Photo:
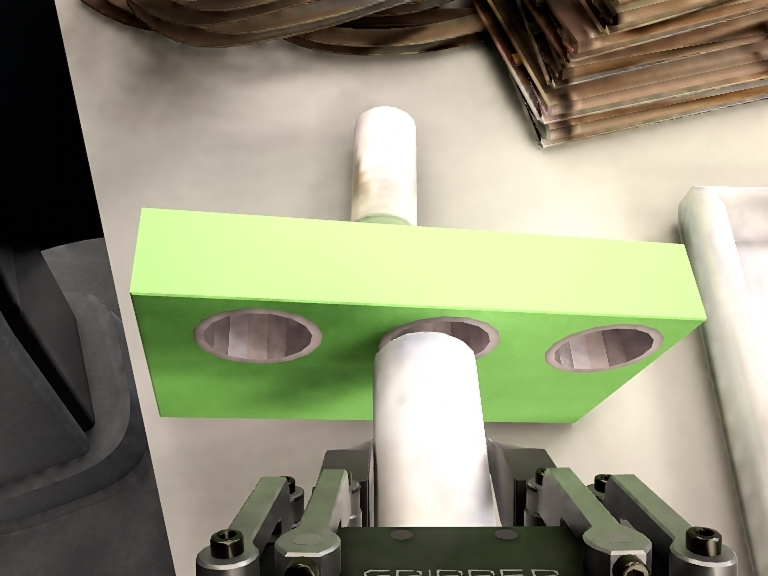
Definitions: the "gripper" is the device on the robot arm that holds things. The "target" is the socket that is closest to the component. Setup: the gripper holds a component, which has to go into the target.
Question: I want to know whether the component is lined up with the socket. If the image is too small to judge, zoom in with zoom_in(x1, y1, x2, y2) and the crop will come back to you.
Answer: zoom_in(170, 196, 550, 576)
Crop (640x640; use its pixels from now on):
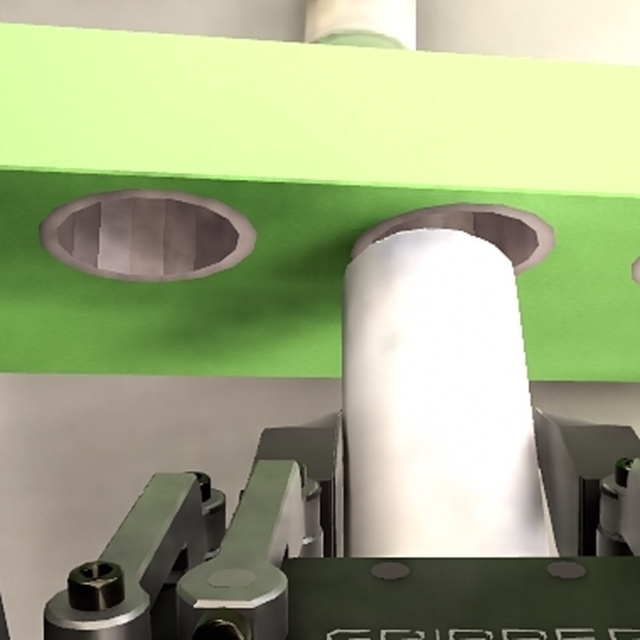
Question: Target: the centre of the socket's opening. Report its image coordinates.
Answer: [453, 249]
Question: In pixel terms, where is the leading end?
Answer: [427, 274]
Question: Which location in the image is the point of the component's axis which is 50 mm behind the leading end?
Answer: [442, 502]
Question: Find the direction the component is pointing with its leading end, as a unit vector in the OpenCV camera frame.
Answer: [-0.02, -0.76, 0.65]
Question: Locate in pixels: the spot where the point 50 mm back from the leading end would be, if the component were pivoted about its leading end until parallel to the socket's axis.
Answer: [448, 519]
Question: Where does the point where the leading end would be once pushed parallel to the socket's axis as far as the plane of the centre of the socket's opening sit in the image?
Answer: [424, 242]
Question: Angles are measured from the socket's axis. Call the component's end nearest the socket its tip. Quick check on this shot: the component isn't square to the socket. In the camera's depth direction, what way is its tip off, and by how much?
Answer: Away from the camera, 11.4°
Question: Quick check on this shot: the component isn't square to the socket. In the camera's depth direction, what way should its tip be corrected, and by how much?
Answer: Toward the camera, 11.4°
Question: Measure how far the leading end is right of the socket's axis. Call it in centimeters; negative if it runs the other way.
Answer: -0.58
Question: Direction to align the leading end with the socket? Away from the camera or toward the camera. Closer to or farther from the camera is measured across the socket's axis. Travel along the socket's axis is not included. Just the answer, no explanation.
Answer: Away
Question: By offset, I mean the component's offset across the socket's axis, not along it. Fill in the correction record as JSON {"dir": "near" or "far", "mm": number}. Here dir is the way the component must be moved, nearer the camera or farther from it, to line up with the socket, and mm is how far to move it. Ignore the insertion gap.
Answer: {"dir": "far", "mm": 5.1}
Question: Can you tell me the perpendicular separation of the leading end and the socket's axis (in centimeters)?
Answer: 0.77 cm
